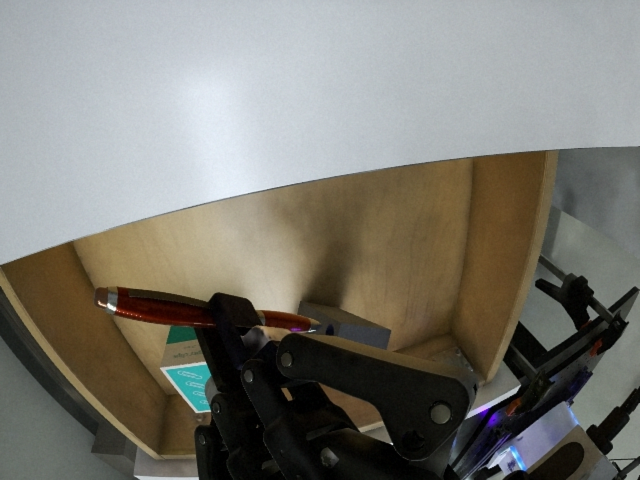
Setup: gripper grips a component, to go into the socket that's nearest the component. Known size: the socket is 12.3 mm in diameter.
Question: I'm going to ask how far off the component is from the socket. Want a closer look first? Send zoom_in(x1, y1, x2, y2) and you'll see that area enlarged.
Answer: zoom_in(250, 280, 350, 380)
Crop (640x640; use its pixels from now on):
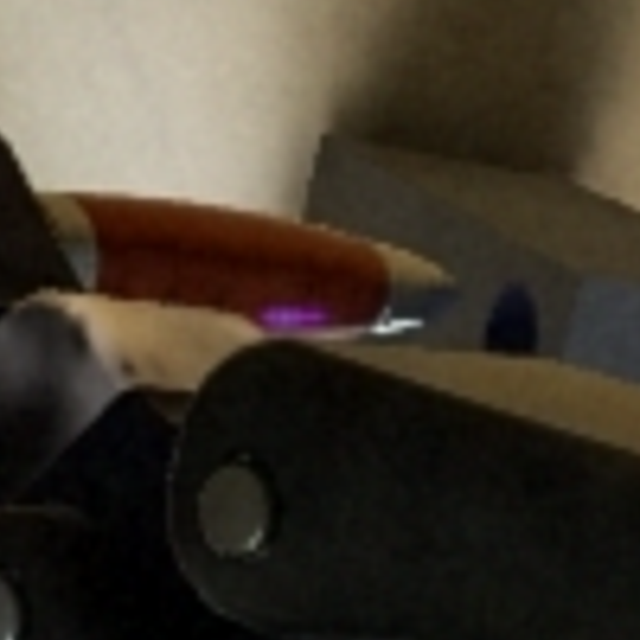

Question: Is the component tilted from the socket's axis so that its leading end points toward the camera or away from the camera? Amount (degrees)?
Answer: 30° away

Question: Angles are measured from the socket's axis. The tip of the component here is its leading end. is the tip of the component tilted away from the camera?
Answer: yes

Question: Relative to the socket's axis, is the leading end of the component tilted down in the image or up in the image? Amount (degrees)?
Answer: 4° up

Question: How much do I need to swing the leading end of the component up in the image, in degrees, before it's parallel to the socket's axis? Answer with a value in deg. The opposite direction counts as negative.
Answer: -4
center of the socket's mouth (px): (508, 344)
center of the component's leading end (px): (446, 293)
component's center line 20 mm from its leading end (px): (316, 286)
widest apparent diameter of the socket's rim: 115 px
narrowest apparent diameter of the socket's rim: 50 px
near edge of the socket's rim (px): (534, 348)
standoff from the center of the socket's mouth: 8.9 mm
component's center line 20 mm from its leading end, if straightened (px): (259, 262)
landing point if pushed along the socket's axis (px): (524, 305)
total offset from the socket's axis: 4.8 mm
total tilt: 30°
